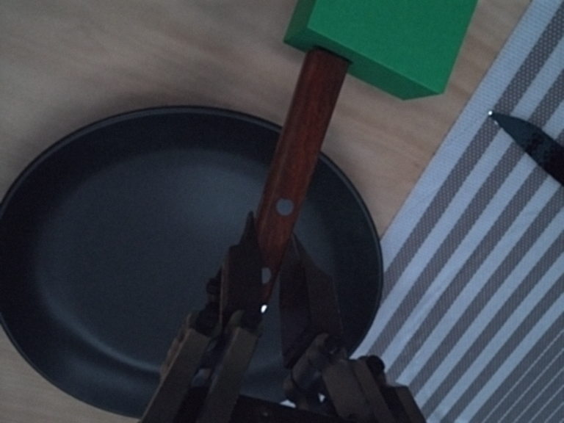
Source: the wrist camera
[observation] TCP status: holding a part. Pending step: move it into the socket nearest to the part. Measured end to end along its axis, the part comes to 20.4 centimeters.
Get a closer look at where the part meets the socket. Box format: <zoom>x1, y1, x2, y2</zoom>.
<zoom>210, 10, 450, 250</zoom>
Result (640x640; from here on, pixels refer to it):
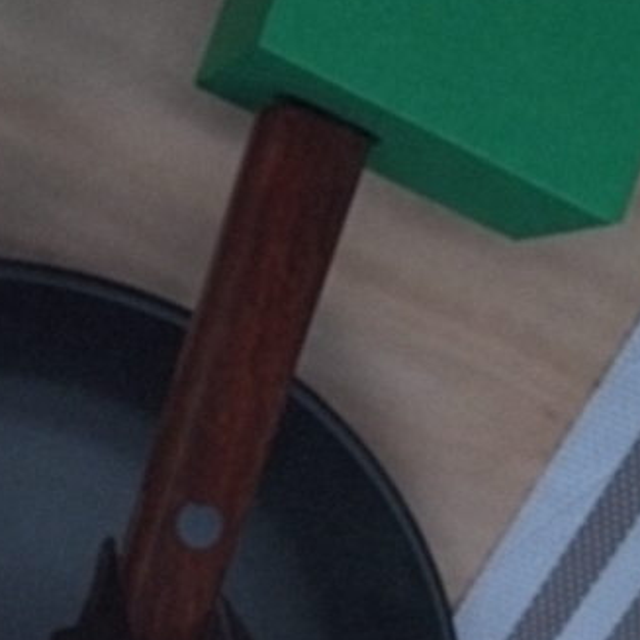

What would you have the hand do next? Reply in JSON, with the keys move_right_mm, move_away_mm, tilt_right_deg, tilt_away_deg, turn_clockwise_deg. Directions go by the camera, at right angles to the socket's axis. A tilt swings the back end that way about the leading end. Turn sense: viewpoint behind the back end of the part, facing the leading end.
{"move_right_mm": 1.0, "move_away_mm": 1.8, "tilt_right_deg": -2, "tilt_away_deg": 5, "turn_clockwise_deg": 0}

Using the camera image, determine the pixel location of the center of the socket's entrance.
[320, 121]

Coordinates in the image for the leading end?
[312, 123]

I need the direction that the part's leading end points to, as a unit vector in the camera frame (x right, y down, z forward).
[0.30, -0.95, 0.09]

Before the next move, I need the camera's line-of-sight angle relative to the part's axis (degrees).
68.0 degrees

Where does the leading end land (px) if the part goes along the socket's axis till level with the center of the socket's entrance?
[315, 115]

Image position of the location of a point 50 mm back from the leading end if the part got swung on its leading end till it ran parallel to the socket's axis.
[193, 445]
